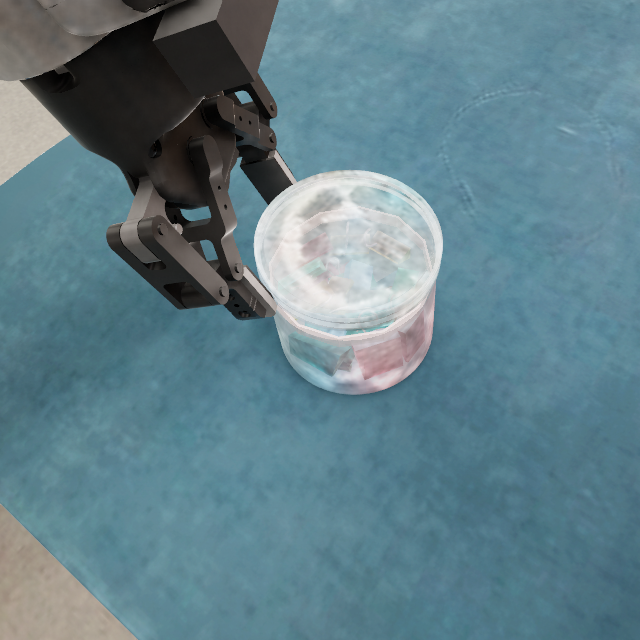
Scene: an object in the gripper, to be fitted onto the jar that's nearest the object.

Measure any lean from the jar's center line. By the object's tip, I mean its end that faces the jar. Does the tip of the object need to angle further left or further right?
Further right
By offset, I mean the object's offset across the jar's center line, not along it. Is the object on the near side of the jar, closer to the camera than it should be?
No
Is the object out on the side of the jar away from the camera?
Yes
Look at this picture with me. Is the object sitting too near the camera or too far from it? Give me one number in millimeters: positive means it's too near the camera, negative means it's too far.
-1.5 mm
